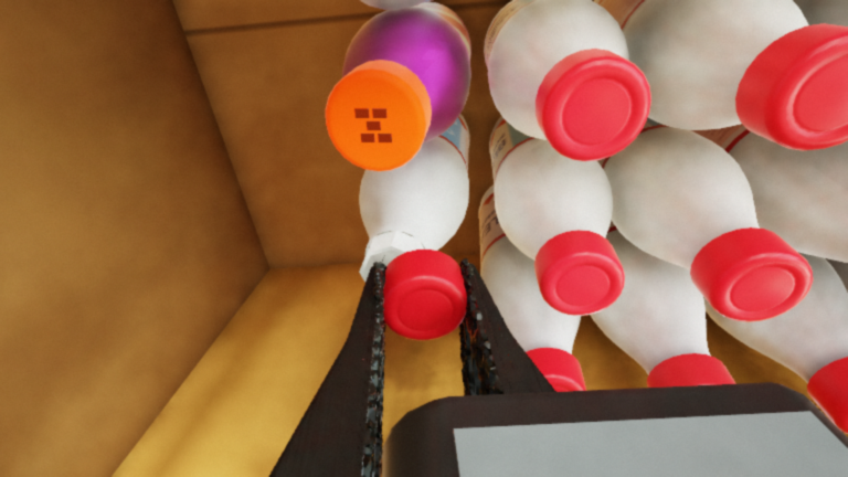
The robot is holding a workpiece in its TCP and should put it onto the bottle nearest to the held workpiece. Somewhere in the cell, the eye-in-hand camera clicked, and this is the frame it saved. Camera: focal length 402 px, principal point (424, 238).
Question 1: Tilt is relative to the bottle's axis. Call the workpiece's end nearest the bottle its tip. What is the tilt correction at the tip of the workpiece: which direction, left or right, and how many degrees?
Right, 10°

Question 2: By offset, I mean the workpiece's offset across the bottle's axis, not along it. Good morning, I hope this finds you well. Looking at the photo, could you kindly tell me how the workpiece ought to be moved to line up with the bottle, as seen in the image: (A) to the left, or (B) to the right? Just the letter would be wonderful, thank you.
A

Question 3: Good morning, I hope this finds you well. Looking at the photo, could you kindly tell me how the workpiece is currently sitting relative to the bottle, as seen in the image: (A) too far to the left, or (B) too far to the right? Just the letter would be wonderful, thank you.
B
